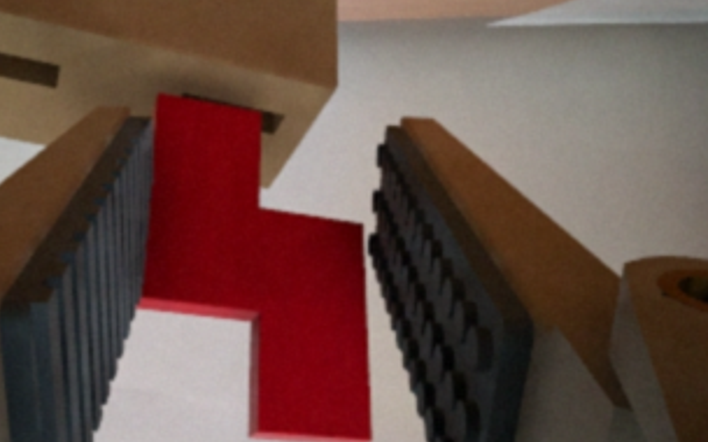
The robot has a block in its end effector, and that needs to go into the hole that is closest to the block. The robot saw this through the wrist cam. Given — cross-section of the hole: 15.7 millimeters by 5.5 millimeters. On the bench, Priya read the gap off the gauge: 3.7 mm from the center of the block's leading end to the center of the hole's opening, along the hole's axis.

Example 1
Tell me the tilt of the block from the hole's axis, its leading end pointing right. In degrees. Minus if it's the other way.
-1

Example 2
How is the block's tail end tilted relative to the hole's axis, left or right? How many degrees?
1 degree right

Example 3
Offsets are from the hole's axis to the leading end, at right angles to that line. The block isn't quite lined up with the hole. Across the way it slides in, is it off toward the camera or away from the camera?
toward

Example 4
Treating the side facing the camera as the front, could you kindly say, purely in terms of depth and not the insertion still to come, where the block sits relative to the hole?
In front of it

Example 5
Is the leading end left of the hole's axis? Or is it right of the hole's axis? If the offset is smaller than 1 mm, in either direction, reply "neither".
left

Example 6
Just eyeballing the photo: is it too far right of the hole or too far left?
It's too far left.

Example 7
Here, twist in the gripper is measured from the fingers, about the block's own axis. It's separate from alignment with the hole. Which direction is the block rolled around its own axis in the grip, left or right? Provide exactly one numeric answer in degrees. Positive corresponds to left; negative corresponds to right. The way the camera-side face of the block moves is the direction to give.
-16

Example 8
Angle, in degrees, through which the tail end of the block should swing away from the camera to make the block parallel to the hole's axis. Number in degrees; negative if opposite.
-2

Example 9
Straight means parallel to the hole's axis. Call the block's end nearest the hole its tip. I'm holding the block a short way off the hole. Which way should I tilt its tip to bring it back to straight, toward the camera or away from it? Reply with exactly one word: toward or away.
away

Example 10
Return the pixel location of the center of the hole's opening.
(229, 114)

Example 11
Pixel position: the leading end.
(207, 110)

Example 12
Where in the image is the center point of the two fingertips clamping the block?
(262, 193)

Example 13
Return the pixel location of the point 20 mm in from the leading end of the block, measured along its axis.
(200, 239)

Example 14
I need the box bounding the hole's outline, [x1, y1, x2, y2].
[174, 92, 285, 134]

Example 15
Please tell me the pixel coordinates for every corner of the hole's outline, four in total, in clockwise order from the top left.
(182, 92), (285, 115), (273, 134), (174, 113)

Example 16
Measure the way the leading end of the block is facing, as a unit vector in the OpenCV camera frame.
[0.02, -0.91, 0.41]

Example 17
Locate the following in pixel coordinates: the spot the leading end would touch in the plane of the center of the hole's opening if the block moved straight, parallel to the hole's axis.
(208, 89)
